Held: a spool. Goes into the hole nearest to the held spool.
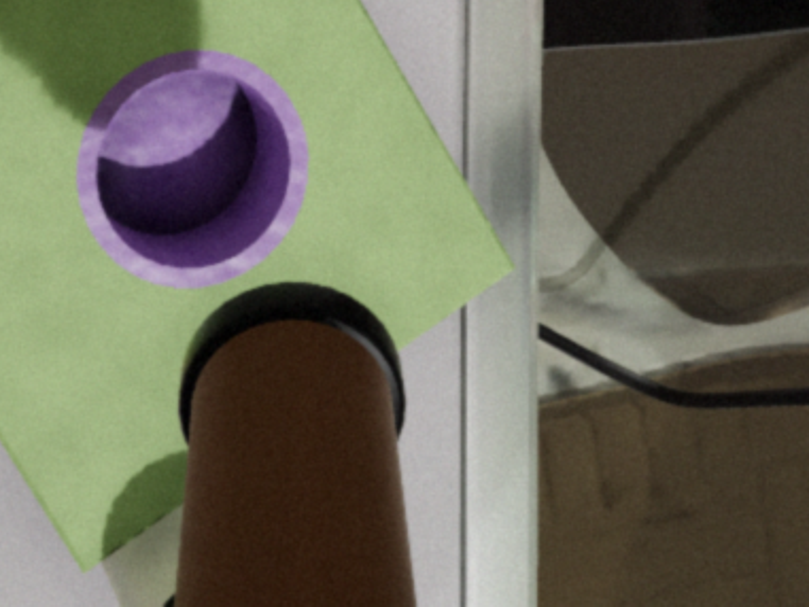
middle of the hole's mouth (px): (194, 168)
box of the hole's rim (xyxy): [96, 69, 289, 268]
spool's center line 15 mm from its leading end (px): (295, 489)
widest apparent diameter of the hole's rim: 202 px
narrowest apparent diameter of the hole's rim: 189 px
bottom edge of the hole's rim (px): (194, 268)
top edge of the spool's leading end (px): (291, 277)
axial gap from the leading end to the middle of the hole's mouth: 41.8 mm
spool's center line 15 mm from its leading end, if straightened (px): (343, 442)
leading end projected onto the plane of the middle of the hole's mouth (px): (189, 254)
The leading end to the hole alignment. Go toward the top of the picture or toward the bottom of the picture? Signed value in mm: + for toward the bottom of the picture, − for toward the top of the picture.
-9.1
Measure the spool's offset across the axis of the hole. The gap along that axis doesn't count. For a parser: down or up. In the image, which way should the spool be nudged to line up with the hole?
up
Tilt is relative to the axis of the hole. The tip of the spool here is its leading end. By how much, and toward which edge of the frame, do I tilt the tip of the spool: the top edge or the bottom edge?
14° toward the bottom edge
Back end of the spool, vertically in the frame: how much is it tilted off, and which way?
14°, down
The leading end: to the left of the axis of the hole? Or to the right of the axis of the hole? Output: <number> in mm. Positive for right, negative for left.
-0.5
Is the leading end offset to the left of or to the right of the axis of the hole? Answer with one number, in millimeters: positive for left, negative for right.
0.5
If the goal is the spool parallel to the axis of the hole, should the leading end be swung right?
no
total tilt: 19°
